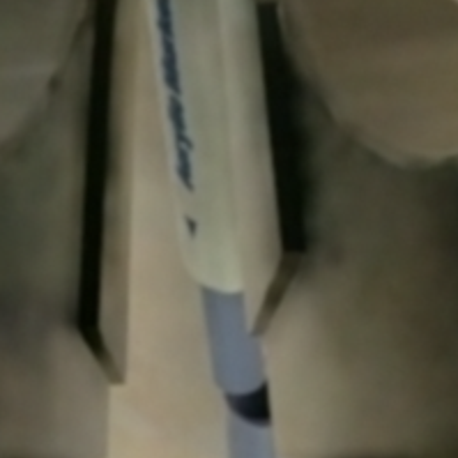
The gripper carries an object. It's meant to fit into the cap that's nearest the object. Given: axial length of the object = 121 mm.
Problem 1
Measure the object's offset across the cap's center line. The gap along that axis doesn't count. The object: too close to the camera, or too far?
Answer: Too far
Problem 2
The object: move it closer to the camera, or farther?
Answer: Closer
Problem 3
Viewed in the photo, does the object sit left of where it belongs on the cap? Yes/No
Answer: Yes
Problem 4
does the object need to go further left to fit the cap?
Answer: no
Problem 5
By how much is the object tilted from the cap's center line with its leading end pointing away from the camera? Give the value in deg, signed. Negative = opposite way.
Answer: +5
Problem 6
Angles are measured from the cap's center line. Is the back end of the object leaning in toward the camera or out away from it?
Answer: toward
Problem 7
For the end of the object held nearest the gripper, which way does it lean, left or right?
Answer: left
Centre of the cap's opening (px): x=261, y=400
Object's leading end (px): x=239, y=374
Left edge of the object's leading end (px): x=212, y=375
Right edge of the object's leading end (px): x=266, y=372
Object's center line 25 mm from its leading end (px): x=227, y=277
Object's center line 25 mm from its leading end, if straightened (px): x=235, y=267
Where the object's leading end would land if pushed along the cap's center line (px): x=240, y=391
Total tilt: 6°
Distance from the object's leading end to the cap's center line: 4.3 mm
